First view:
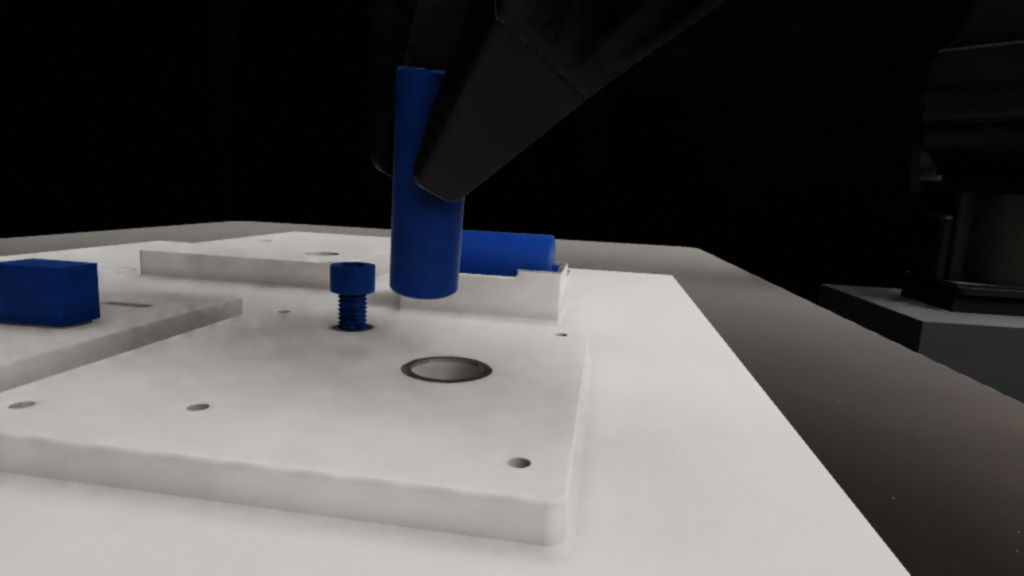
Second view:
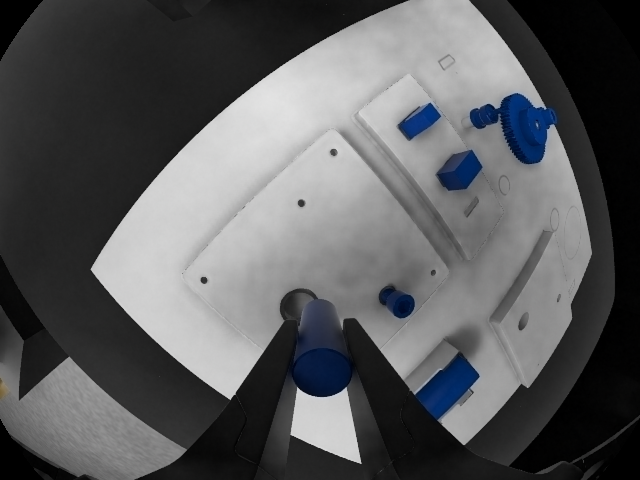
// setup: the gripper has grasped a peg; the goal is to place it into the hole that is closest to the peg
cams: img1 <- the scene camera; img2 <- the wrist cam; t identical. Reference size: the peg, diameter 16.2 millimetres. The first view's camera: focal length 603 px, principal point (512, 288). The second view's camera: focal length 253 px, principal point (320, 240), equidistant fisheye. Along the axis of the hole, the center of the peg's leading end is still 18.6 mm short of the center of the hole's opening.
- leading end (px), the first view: (423, 287)
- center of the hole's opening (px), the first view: (447, 368)
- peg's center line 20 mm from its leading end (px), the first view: (428, 205)
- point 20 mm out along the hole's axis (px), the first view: (450, 285)
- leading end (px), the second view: (319, 315)
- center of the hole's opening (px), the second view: (300, 308)
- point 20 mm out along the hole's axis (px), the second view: (305, 324)
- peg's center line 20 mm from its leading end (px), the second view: (320, 333)
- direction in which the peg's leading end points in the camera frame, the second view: [-0.01, -0.04, 1.00]
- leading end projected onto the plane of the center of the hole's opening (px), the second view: (313, 301)
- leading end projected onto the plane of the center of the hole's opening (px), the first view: (422, 363)
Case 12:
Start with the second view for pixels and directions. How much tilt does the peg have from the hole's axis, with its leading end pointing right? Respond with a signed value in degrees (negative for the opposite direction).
8.2
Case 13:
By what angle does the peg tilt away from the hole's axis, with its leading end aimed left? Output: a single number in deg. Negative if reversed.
-8.2
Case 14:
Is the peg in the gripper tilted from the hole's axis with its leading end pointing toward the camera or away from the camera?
away
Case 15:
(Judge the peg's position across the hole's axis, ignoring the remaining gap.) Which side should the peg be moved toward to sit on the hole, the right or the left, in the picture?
left
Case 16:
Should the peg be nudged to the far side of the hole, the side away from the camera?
Yes
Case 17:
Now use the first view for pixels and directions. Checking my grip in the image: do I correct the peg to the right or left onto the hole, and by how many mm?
Right, 6.1 mm
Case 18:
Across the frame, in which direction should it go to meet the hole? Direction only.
right
